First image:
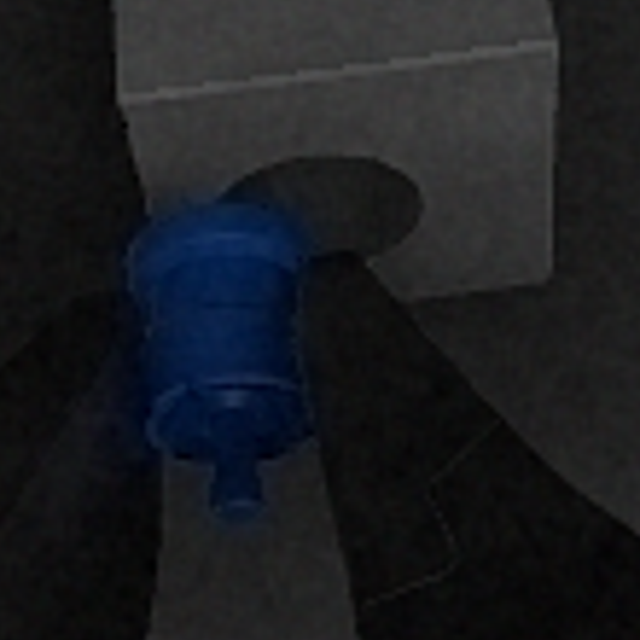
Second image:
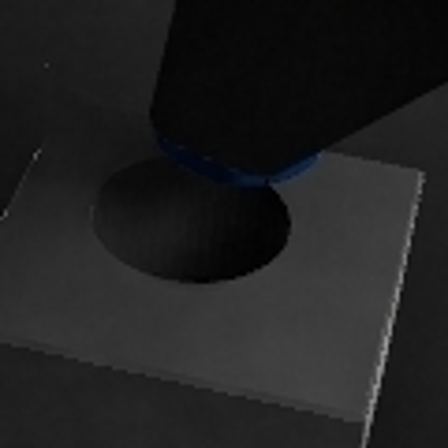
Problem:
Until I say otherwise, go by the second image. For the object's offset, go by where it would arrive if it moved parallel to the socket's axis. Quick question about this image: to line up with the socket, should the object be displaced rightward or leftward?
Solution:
It should be displaced leftward.

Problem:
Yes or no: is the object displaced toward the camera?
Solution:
No
